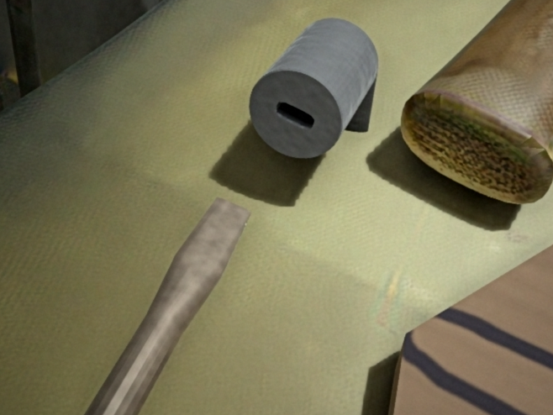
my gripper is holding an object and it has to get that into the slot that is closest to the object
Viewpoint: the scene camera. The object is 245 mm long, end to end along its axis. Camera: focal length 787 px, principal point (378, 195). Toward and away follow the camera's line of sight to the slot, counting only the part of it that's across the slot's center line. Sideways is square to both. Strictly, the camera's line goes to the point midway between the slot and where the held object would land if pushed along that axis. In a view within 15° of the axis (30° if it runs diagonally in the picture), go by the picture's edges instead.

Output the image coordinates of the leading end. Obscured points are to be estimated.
(233, 206)

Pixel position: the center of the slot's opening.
(294, 115)

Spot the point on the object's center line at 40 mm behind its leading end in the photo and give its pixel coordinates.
(141, 363)

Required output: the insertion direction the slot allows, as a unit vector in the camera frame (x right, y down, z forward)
[0.24, -0.53, 0.81]

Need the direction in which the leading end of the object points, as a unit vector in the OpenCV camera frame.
[0.17, -0.53, 0.83]

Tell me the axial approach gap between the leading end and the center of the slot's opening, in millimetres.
32.0 mm

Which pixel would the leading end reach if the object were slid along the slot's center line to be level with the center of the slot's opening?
(292, 126)

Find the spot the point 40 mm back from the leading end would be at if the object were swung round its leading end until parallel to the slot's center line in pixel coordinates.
(120, 360)

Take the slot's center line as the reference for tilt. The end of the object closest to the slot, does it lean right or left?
It leans left.

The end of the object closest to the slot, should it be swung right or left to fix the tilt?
It should be swung right.

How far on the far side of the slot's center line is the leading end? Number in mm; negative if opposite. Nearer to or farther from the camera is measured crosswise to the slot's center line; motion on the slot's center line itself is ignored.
2.6

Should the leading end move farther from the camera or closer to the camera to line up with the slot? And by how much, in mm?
Closer, 2.6 mm

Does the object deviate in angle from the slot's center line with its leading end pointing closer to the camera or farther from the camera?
Farther

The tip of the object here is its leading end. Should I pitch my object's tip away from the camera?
No.
